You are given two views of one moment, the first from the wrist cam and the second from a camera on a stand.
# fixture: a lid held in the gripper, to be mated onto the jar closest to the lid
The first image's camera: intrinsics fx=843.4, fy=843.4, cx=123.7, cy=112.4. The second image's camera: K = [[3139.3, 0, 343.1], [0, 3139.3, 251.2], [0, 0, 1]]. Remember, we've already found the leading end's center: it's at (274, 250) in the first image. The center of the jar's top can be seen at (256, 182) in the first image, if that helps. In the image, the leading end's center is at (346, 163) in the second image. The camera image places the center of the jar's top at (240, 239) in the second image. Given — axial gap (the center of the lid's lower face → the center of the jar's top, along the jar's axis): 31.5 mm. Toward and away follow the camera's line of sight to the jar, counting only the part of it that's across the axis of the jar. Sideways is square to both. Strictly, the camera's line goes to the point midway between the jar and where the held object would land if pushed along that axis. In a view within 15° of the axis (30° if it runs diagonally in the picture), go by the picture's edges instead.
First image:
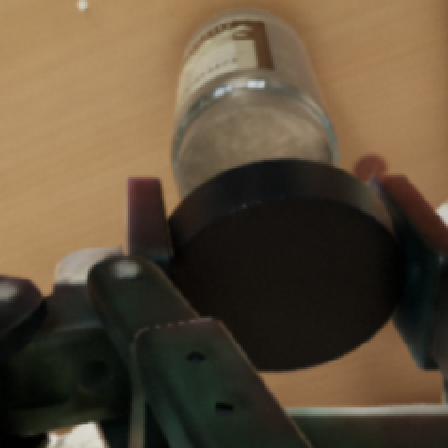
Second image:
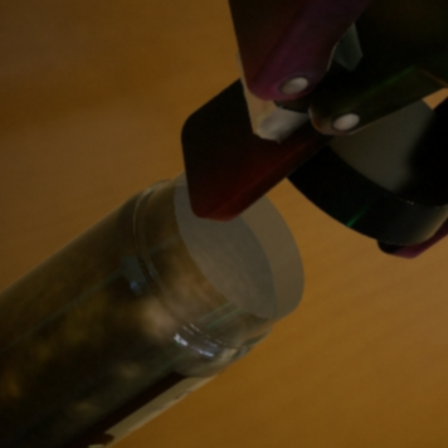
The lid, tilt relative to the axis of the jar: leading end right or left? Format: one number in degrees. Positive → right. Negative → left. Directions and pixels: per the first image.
-4

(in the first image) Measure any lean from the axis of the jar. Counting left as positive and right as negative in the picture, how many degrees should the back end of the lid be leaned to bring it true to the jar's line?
4°

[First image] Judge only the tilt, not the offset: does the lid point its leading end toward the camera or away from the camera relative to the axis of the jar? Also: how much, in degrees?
14° toward

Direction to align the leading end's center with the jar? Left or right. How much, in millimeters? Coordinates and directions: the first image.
2 mm left
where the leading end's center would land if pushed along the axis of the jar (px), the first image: (264, 179)
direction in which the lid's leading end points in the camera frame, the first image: [0.00, -0.55, 0.84]
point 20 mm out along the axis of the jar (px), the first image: (261, 224)
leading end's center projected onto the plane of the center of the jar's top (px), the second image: (234, 241)

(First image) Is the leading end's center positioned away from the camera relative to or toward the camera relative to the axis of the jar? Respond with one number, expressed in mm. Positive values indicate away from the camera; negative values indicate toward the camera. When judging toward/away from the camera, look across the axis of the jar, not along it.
0
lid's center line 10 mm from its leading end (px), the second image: (376, 127)
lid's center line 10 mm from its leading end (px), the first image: (282, 289)
